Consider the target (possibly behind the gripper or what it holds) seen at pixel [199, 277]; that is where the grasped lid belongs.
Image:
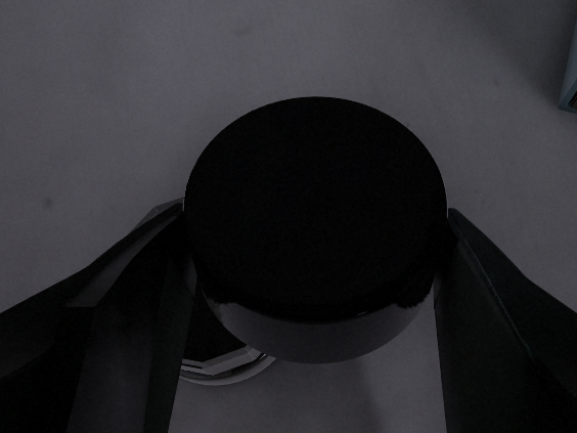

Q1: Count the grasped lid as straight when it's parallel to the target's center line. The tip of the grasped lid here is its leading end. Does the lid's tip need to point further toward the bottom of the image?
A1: No

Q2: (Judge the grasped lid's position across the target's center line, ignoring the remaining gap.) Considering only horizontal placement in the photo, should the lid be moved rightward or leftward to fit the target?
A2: It should be moved leftward.
